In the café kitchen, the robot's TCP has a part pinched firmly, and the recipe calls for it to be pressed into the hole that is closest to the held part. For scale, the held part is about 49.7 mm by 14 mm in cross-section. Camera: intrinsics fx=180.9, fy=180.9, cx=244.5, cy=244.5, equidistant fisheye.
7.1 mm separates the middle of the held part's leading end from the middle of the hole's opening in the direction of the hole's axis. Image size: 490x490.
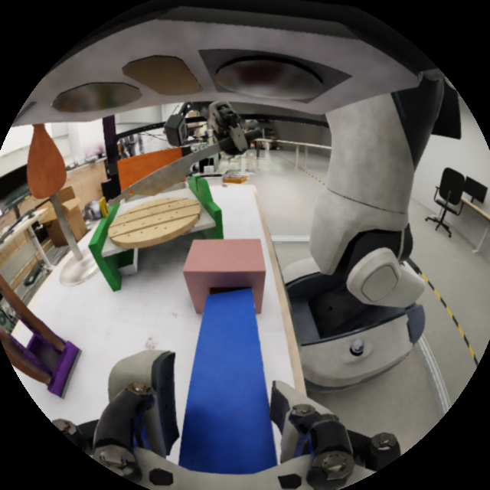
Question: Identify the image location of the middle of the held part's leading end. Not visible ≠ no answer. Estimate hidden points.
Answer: (230, 296)

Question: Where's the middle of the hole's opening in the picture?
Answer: (230, 291)

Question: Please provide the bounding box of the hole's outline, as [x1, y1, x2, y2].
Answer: [207, 286, 252, 295]

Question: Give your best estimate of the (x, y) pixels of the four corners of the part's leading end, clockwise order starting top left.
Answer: (207, 294), (251, 287), (253, 297), (210, 304)

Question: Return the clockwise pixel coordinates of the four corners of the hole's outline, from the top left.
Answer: (207, 287), (252, 286), (252, 295), (209, 295)

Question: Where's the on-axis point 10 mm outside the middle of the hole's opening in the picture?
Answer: (230, 298)

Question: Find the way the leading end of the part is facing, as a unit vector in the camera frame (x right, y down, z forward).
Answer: [-0.05, -0.34, 0.94]

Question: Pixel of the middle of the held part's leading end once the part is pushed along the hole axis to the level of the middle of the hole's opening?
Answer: (230, 291)

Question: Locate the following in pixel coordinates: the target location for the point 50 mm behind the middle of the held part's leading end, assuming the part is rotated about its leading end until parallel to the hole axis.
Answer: (229, 337)

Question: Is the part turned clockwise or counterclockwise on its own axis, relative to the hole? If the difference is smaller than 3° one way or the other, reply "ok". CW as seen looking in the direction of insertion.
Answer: counterclockwise

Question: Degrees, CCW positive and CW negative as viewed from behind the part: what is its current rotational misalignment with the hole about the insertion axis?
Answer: 10°

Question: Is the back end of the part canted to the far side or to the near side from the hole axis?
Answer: near side
